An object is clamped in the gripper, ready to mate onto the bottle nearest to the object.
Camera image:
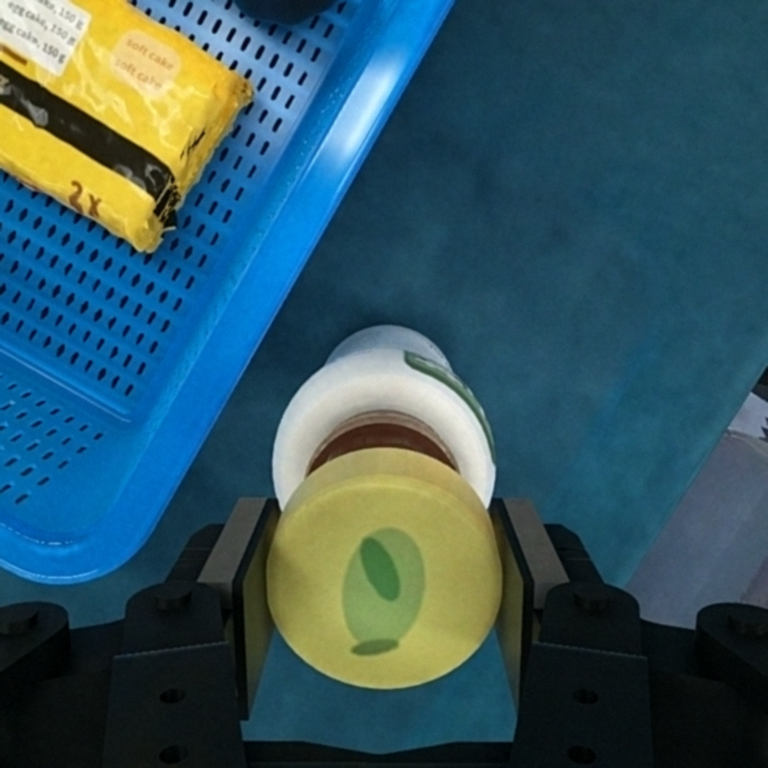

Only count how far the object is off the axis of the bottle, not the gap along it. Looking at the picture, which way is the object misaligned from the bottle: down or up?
Up

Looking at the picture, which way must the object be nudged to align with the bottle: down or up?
Down

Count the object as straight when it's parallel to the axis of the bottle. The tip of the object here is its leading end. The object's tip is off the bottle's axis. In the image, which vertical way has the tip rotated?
Up

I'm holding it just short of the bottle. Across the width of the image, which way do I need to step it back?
To the left.

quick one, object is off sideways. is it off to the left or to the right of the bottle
to the right

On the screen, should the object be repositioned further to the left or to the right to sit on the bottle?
It should be repositioned further to the left.
